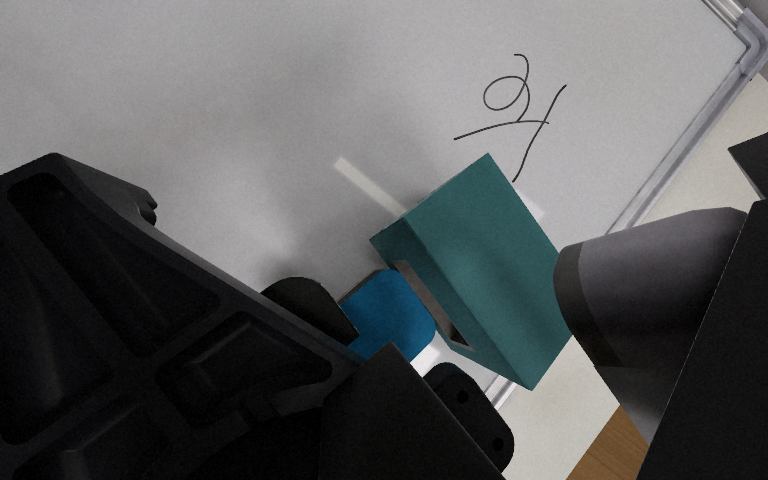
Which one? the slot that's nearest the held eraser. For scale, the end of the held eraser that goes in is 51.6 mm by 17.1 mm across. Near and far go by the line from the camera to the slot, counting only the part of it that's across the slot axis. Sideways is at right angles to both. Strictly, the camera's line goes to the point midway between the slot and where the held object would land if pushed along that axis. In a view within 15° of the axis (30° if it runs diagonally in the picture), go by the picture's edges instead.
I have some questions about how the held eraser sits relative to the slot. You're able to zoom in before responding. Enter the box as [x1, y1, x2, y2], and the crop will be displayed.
[320, 190, 510, 380]
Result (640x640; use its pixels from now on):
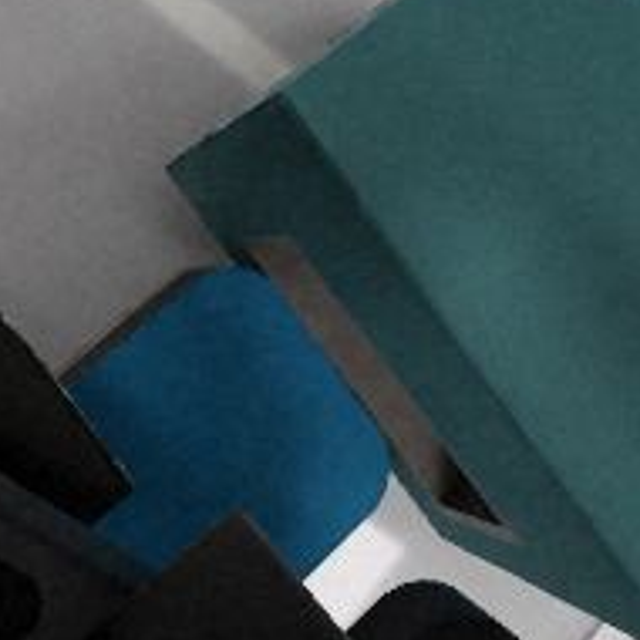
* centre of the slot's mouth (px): (372, 385)
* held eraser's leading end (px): (311, 353)
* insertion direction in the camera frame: [0.75, -0.58, 0.31]
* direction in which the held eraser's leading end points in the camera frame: [0.76, -0.56, 0.33]
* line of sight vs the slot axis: 73°
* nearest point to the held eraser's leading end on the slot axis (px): (372, 384)
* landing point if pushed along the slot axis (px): (311, 353)

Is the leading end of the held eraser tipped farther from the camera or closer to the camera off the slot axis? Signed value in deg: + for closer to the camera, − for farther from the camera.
-1

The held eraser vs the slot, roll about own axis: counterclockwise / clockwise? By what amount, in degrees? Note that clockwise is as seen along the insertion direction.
0°

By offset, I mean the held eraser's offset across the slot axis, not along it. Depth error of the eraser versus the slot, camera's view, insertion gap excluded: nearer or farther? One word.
farther

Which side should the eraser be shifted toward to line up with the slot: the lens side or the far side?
the lens side

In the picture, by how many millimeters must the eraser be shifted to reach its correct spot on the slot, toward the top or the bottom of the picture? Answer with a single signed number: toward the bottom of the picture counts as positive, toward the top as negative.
+10.3 mm

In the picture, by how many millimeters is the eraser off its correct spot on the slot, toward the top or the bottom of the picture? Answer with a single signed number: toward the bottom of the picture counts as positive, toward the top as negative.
-10.3 mm
